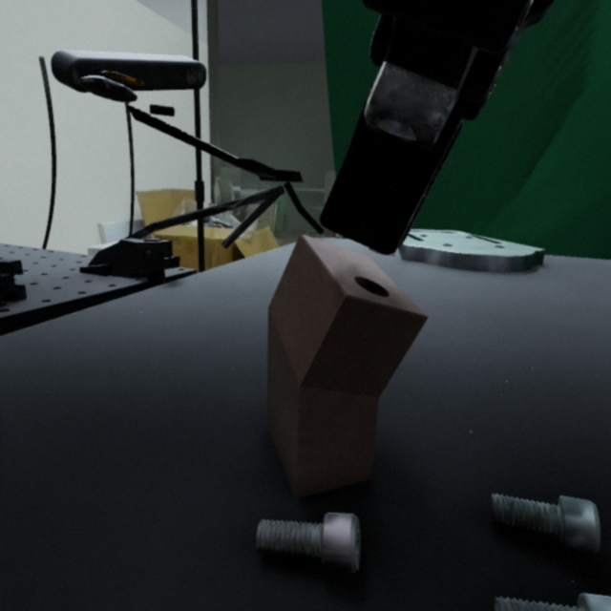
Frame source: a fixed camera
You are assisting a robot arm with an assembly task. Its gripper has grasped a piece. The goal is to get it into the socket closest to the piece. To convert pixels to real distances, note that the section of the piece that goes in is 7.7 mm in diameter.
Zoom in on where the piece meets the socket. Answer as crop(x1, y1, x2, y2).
crop(320, 220, 420, 320)
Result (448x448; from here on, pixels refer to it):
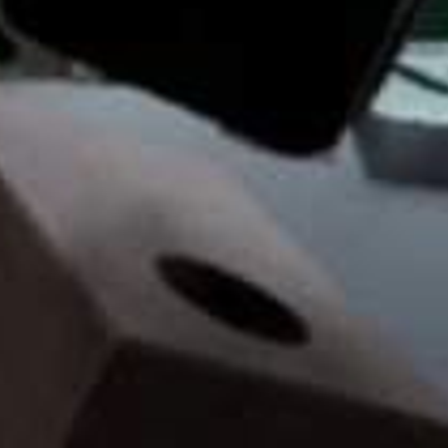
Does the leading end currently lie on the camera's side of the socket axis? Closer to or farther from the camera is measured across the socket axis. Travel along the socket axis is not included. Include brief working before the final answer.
Leading end at (277, 144), socket at (232, 298)
Gap along the axis ≈ 9.5 mm
Pushed straight in, it lands at (210, 272)
Its miss has a component of 13.1 px away from the camera
Scale that way ≈ 4.26 px/mm
Offset = 13.1 / 4.26 = 3.1 mm
Answer: No
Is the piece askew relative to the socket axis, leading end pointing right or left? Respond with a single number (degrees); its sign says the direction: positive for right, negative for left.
11
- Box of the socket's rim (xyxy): [153, 254, 310, 345]
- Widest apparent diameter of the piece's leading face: 123 px
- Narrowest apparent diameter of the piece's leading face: 21 px
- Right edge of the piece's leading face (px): (337, 161)
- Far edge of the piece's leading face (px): (283, 135)
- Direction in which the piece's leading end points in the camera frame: [-0.23, 0.91, 0.33]
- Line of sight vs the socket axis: 74°
